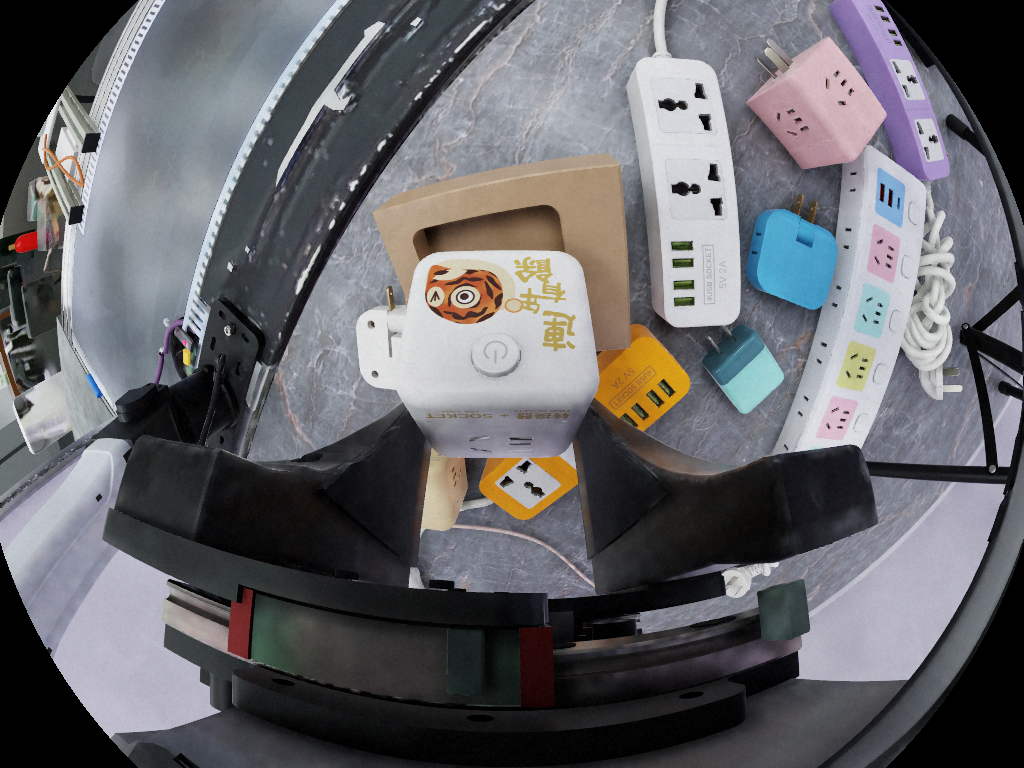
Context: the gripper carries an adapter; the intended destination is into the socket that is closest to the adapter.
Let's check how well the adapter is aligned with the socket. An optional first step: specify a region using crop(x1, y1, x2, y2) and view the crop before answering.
crop(330, 220, 690, 580)
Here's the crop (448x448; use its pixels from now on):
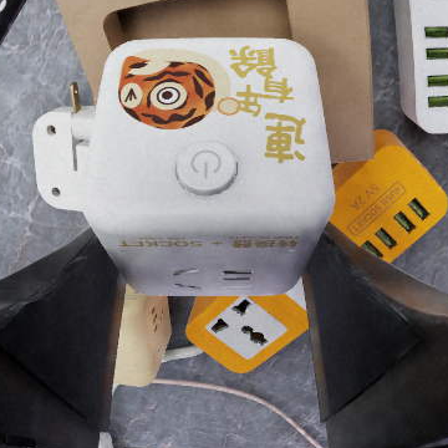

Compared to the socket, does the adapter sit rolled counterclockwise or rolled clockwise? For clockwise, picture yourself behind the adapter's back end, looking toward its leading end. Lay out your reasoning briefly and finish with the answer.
Across its leading end, its midline runs from [136, 98] to [286, 97]
Matched to the socket, that would run from [141, 109] to [286, 86]
So it's rolled about 13° clockwise
=> clockwise

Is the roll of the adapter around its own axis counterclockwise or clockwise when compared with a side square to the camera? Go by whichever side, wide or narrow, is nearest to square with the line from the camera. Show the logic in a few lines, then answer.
Across its leading end, its midline runs from [136, 98] to [286, 97]
Square to the camera, that would run from [136, 97] to [286, 99]
So it's rolled about 2° counterclockwise
=> counterclockwise

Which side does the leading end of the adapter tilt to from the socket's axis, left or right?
left

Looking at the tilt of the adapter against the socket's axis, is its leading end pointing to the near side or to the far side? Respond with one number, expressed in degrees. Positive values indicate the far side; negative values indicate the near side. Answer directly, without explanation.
-18

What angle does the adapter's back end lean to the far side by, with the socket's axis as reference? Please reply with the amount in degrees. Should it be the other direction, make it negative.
18

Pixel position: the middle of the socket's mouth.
[208, 77]

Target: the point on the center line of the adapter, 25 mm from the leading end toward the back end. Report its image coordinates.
[210, 163]

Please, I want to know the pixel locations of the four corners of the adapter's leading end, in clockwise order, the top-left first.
[122, 37], [297, 35], [278, 144], [148, 145]

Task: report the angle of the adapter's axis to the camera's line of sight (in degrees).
50

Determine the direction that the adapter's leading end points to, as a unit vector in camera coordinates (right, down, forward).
[-0.01, -0.89, 0.45]

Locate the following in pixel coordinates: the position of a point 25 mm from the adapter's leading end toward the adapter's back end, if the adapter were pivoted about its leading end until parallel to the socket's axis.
[201, 142]

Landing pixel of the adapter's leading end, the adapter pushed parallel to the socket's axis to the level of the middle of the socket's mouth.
[216, 75]

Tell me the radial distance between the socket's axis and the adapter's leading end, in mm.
3.0
